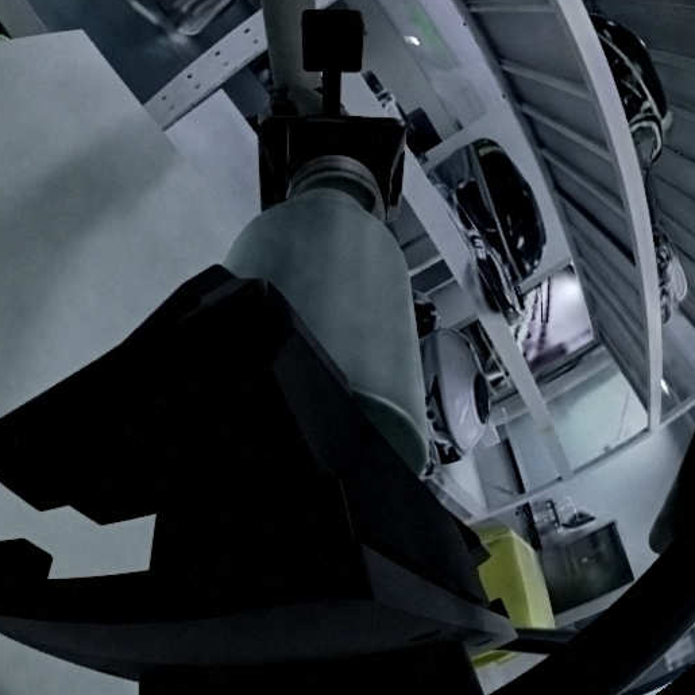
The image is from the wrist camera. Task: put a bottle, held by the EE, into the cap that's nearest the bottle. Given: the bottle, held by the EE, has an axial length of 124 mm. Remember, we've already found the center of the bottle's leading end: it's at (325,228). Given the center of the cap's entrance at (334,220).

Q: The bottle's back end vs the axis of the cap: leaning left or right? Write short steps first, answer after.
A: Leading end at (325,228)
50 mm back along its center line: (315,290)
If it were straight, that would be at (324,286)
The difference has a component of 8.9 px left
At about 2.63 px/mm, that's 8.9 / 2.63 = 3.4 mm
Its back end leans asin(3.4 / 50) = 4° that way, so its leading end points right
Answer: left
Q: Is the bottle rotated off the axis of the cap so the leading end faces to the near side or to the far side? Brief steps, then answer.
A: If it were straight, the bottle would be seen about 26° from end-on
It's seen about 29° from end-on
Its back end leans 29 - 26 = 3° to the far side, so its leading end points to the near side
Answer: near side
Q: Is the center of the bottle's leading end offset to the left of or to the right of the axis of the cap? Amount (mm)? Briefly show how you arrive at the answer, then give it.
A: Leading end at (325,228), cap at (334,220)
Gap along the axis ≈ 5.1 mm
Pushed straight in, it lands at (325,223)
Its miss has a component of 8.4 px left
Scale that way ≈ 2.02 px/mm
Offset = 8.4 / 2.02 = 4.2 mm
Answer: 4.2 mm left
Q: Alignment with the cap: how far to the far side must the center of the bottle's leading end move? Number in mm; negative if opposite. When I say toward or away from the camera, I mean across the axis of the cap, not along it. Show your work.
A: Leading end at (325,228), cap at (334,220)
Gap along the axis ≈ 5.1 mm
Pushed straight in, it lands at (325,223)
Its miss has a component of 3.2 px to the far side
Scale that way ≈ 1.82 px/mm
Offset = 3.2 / 1.82 = 1.8 mm
Answer: -1.8
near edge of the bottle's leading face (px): (325,188)
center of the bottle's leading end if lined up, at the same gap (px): (334,224)
